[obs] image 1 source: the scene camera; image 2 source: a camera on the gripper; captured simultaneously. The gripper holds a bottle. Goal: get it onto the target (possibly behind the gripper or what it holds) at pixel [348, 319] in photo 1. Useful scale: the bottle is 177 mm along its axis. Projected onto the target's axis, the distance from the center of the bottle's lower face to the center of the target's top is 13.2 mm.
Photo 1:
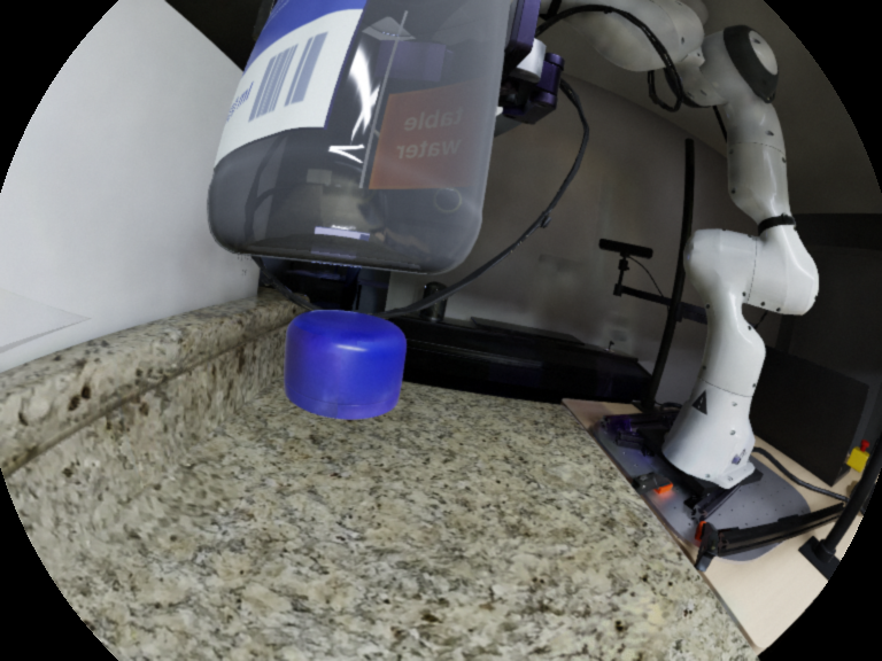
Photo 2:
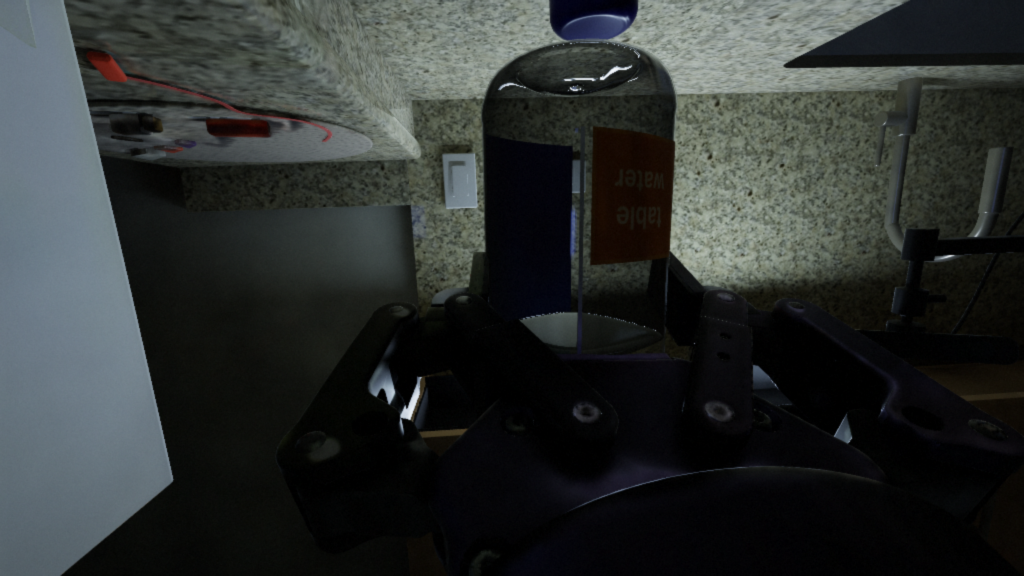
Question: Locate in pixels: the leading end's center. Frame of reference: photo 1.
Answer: [333, 262]
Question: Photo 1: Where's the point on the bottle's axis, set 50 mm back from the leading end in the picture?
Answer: [369, 82]
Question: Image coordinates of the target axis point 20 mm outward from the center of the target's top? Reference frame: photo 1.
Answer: [360, 238]
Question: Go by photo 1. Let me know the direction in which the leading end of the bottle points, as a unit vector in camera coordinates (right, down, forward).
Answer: [-0.15, 0.97, 0.19]
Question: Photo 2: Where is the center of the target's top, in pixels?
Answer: [592, 30]
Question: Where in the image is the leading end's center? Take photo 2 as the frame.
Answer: [576, 69]
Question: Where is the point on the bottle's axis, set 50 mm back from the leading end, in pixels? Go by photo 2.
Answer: [574, 210]
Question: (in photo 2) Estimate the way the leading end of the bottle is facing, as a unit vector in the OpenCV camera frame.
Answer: [-0.01, -0.99, -0.17]
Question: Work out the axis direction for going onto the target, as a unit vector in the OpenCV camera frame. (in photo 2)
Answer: [-0.04, -0.98, -0.18]
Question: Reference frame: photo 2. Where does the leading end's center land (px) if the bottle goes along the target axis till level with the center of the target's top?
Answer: [576, 29]
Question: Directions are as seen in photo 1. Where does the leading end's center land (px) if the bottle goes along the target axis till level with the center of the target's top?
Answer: [326, 314]
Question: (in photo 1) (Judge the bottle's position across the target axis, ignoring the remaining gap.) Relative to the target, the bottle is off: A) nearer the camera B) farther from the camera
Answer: B
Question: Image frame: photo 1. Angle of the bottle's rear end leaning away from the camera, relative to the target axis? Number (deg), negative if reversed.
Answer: +1
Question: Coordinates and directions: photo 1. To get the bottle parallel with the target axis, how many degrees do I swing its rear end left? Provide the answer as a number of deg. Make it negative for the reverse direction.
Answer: -1
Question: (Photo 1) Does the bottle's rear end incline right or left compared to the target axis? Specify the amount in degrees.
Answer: left, 1 deg
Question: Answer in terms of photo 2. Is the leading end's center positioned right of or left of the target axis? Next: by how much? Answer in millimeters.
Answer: left, 5.8 mm
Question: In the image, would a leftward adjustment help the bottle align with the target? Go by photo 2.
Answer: No
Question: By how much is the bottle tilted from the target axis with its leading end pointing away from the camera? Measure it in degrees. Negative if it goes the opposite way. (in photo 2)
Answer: +1
